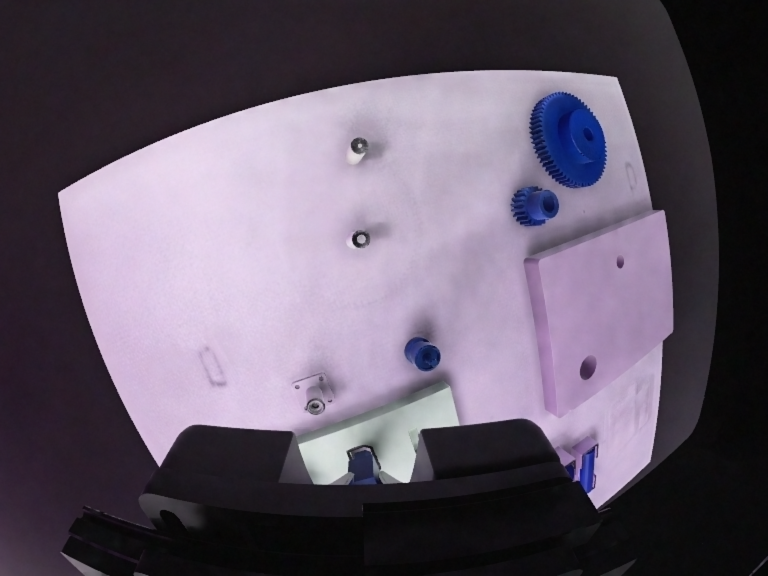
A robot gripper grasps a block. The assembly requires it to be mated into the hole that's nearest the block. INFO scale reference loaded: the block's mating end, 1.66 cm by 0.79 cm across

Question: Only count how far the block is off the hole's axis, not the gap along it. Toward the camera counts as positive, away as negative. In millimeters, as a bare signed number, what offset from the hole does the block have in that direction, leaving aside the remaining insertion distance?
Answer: 3.0

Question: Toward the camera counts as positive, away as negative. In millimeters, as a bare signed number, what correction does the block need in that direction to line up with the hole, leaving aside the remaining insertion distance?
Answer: -3.0

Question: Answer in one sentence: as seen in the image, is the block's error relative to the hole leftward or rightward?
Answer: Its error is rightward.

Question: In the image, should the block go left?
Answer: Yes

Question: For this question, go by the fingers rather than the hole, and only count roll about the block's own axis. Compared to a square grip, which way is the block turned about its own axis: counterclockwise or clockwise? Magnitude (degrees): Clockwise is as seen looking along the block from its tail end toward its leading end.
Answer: counterclockwise, 17 deg

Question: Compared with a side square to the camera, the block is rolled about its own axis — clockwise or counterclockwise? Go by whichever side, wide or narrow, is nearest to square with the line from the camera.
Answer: counterclockwise

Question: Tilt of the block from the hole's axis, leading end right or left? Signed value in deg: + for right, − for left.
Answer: 11

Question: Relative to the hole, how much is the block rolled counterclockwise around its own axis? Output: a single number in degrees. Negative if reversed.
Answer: 1
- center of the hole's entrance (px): x=364, y=462
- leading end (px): x=367, y=463
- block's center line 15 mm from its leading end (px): x=367, y=481
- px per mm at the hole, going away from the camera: 1.5
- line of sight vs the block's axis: 37 deg
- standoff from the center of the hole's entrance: 5.1 mm
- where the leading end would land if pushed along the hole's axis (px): x=365, y=457
